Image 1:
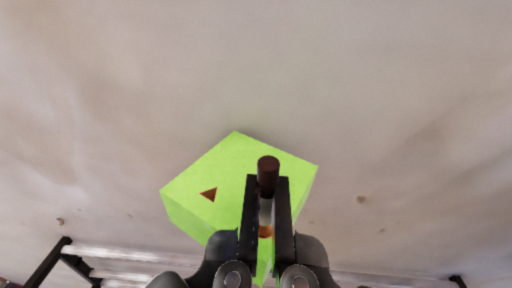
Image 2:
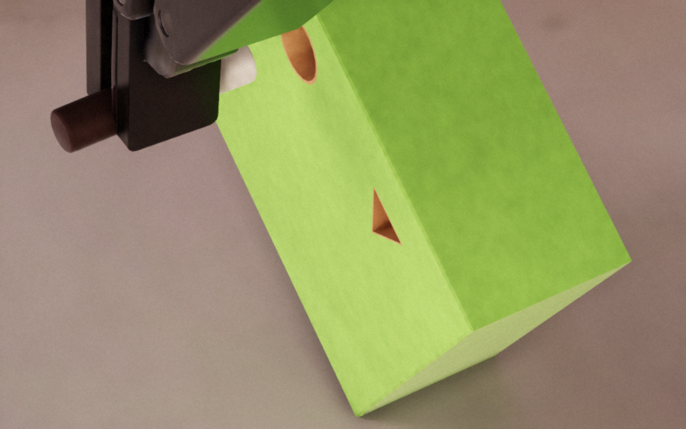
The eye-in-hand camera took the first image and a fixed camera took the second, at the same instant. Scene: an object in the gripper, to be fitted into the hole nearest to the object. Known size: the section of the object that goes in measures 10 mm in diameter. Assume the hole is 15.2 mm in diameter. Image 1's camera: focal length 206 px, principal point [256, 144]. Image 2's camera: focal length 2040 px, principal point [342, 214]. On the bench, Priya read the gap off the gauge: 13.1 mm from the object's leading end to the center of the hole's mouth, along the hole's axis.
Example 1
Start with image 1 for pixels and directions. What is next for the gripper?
Shift the object 3 mm away from the viewer. Then slide it straight in.
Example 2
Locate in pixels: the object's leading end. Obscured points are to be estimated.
[264, 218]
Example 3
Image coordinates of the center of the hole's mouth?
[263, 225]
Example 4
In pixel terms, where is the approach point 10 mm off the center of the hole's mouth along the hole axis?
[264, 216]
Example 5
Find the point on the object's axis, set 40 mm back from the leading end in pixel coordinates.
[269, 170]
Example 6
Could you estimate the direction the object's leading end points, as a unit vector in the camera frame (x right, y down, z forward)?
[-0.04, 0.77, 0.64]
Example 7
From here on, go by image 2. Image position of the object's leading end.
[246, 59]
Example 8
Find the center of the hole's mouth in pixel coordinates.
[298, 48]
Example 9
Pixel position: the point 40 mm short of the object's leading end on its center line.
[78, 122]
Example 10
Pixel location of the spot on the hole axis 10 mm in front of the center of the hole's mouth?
[258, 63]
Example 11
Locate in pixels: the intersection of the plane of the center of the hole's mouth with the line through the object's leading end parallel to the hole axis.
[299, 39]
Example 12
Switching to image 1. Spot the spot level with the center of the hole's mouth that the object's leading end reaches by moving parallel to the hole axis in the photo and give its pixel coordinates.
[262, 230]
